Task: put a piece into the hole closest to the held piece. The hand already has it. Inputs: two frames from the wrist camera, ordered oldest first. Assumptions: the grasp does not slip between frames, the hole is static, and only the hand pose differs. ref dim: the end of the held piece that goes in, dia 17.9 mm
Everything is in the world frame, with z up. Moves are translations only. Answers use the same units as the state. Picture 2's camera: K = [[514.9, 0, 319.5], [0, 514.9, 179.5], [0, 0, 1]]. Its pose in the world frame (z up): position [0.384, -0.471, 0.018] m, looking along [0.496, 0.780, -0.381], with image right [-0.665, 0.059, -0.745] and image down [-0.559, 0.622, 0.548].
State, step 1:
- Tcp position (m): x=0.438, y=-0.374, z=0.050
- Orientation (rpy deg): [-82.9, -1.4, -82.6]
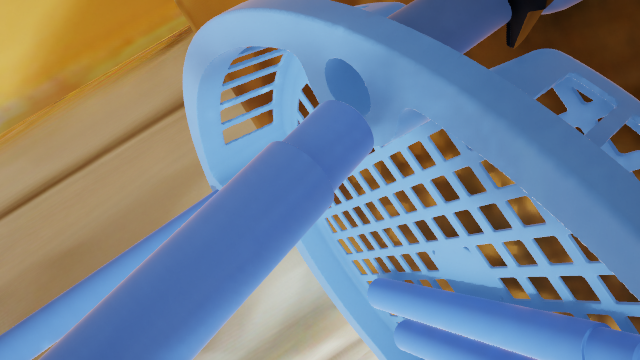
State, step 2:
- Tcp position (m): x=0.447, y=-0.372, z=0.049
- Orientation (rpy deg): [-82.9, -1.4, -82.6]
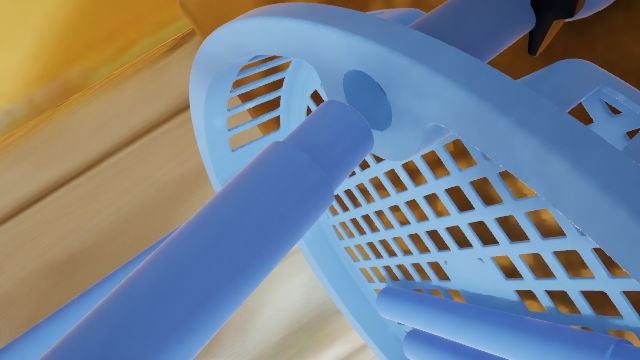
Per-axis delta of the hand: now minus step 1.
x=0.009, y=0.002, z=-0.001

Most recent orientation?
[-82.9, -1.4, -82.6]

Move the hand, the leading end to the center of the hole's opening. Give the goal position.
x=0.450, y=-0.373, z=0.039
